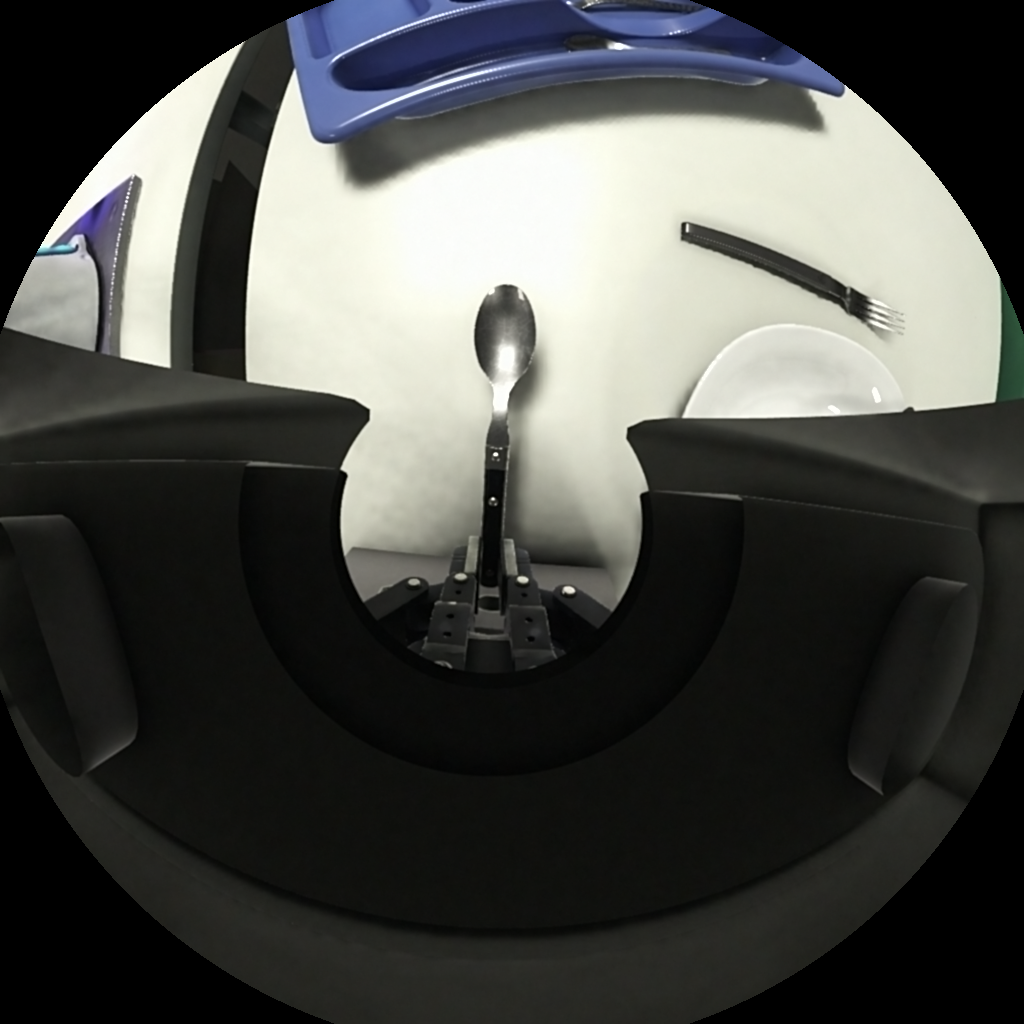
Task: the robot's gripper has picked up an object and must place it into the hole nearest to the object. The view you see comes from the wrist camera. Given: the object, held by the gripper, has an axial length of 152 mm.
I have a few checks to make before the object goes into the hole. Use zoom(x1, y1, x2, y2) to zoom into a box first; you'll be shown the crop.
zoom(410, 480, 570, 640)
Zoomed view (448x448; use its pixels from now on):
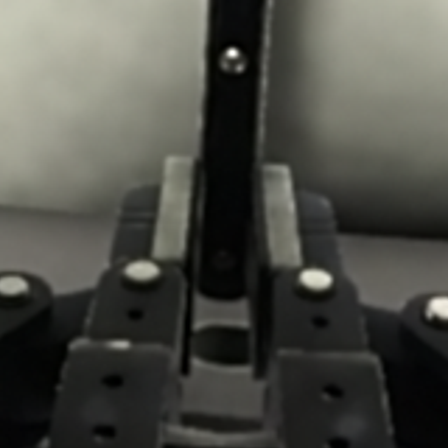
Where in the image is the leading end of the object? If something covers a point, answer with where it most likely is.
(222, 299)
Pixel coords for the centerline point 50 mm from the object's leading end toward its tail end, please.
(234, 63)
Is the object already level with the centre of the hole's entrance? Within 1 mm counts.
No
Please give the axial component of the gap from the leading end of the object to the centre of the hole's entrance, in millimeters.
9 mm
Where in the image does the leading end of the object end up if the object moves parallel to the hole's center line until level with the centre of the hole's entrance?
(220, 338)
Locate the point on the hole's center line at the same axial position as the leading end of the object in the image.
(231, 307)
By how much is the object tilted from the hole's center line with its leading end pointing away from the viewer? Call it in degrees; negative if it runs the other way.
0.0
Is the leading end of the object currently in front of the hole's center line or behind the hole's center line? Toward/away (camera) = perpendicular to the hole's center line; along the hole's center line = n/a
Behind
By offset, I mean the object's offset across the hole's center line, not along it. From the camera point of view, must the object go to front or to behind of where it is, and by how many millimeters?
To front, 2 mm
